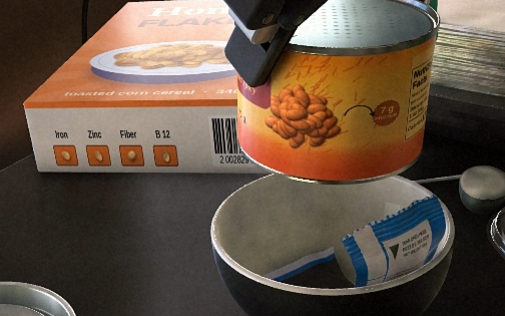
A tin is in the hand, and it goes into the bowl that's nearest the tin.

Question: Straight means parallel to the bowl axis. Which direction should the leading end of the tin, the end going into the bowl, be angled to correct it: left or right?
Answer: right
